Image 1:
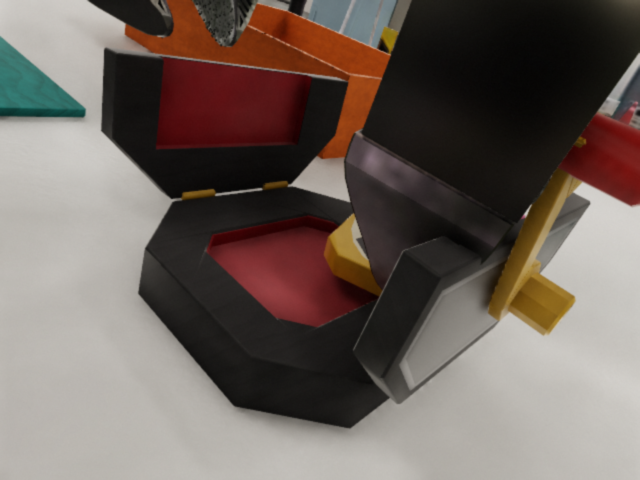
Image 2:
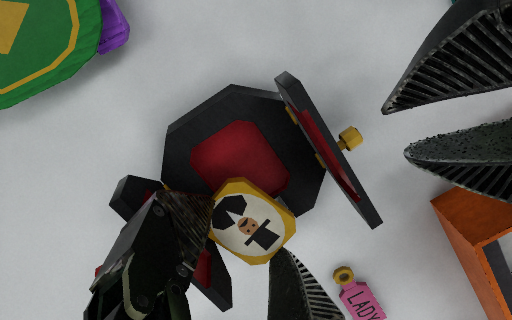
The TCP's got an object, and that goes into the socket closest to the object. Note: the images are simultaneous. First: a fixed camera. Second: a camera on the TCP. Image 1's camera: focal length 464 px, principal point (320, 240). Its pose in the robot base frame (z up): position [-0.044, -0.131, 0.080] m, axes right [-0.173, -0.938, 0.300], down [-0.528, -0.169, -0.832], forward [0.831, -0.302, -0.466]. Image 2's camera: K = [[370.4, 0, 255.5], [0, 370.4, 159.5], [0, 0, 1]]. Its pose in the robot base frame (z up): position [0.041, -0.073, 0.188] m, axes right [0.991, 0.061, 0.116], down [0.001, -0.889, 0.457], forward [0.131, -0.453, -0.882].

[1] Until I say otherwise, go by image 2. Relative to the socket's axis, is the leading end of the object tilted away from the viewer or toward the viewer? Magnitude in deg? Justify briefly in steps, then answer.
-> If it were straight, the object would be seen about 37° from end-on
It's seen about 29° from end-on
Its rear end leans 37 - 29 = 8° toward the viewer, so its leading end points away from the viewer
So: 8° away
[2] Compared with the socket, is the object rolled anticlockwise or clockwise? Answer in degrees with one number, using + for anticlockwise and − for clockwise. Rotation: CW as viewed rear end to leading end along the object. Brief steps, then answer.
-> Across its leading end, its midline runs from (212, 195) to (279, 241)
Matched to the socket, that would run from (222, 187) to (269, 249)
So it's rolled about 17° anticlockwise
So: 17
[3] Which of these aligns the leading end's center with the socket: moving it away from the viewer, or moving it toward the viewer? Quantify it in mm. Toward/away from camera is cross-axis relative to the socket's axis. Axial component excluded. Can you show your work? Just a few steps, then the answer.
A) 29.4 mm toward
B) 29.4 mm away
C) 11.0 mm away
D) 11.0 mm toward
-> Image 2: leading end at (247, 219), socket at (241, 169)
Image 1: leading end at (406, 255), socket at (311, 259)
Let g be the gap along the axis, d the offset away from image 2's camera, and s the offset to the right in image 2
s ≈ -1.4 mm
In image 2 it looks 27.8 mm out along the axis: 0.49 g + 0.87 d + 0.01 s = 27.8
In image 1 it looks 10.6 mm out along the axis: 0.86 g + 0.25 d + 0.44 s = 10.6
Solving: g = 4.5 mm, d = 29.4 mm
So: A
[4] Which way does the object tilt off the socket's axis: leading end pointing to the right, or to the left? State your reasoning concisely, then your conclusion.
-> Leading end at (247, 219)
10 mm back along its center line: (247, 228)
If it were straight, that would be at (248, 230)
The difference has a component of 0.6 px to the left
At about 1.87 px/mm, that's 0.6 / 1.87 = 0.3 mm
Its rear end leans asin(0.3 / 10) = 2° that way, so its leading end points to the right
So: right
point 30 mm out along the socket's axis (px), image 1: (347, 159)
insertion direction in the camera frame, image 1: [-0.30, 0.83, 0.47]
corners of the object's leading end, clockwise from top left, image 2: (234, 169), (301, 218), (258, 264), (191, 219)
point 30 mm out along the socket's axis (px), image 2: (246, 201)
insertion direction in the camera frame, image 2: [-0.12, -0.46, 0.88]
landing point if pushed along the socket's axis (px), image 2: (246, 214)
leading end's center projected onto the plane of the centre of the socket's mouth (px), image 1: (401, 266)
